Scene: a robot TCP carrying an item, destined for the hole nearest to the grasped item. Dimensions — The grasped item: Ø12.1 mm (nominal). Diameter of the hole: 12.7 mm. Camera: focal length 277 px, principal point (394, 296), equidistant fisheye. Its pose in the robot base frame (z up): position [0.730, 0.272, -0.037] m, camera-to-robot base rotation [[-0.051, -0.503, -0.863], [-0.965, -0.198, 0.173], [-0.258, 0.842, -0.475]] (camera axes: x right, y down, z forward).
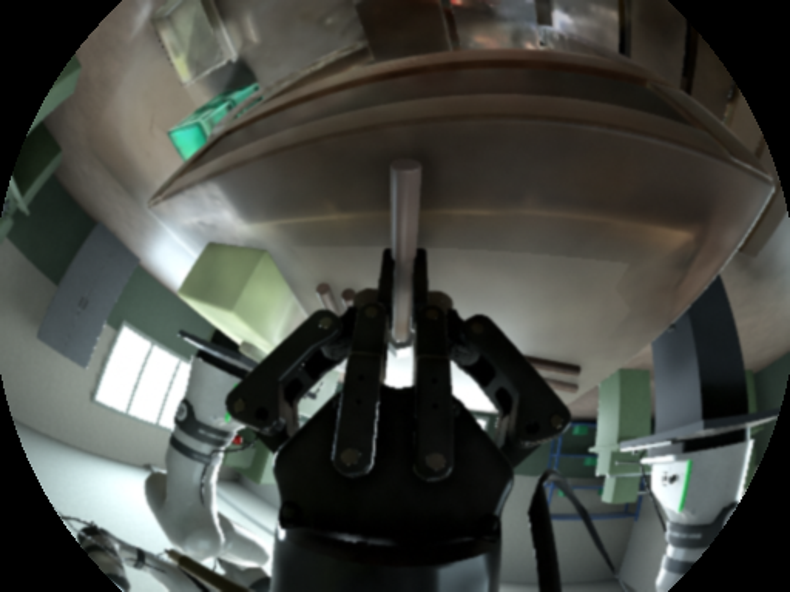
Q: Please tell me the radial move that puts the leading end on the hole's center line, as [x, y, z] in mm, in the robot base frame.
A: [0.0, 1.1, -3.5]
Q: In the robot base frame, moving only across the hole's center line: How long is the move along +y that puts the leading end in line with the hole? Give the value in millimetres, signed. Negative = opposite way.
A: +1.1
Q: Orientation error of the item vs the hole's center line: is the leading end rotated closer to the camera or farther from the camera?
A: Closer
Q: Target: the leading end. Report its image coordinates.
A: (401, 335)
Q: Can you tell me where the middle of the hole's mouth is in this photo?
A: (400, 336)
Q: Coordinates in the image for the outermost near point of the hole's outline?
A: (400, 344)
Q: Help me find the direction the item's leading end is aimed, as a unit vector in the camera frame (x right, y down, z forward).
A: [0.00, 0.64, 0.77]
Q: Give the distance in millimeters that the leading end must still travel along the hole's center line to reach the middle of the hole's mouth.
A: Unclear at this size: about 0 to 18 mm. A closer look would help.
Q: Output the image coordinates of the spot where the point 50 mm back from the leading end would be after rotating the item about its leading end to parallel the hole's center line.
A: (401, 302)
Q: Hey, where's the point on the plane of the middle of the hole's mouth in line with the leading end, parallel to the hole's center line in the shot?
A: (401, 341)
